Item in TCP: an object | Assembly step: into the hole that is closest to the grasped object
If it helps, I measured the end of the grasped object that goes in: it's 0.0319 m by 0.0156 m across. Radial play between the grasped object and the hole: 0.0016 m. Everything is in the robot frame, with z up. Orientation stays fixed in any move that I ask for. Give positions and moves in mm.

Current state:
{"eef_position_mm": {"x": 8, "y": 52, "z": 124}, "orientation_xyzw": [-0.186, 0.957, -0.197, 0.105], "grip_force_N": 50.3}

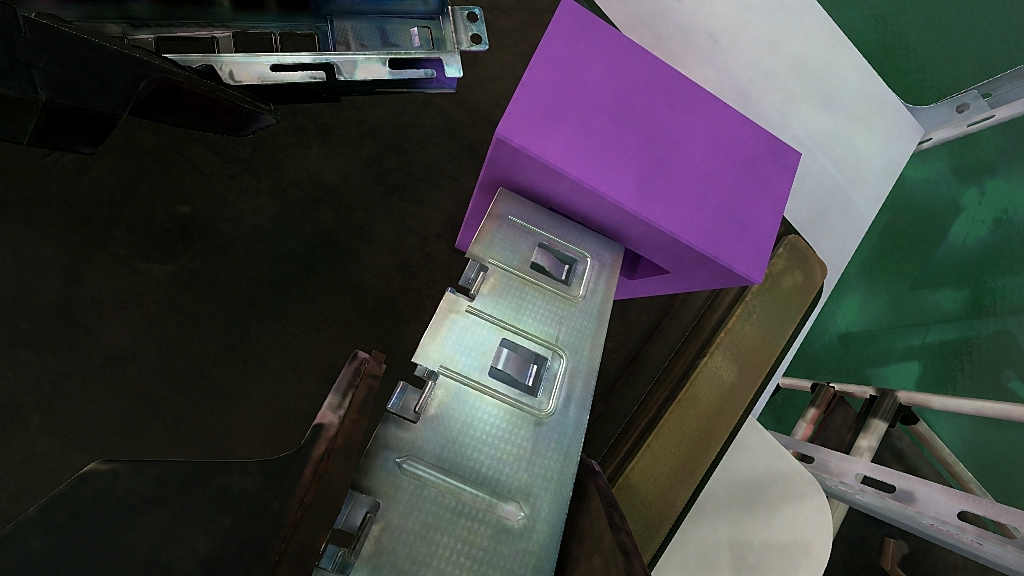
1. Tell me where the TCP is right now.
{"x": 8, "y": 52, "z": 124}
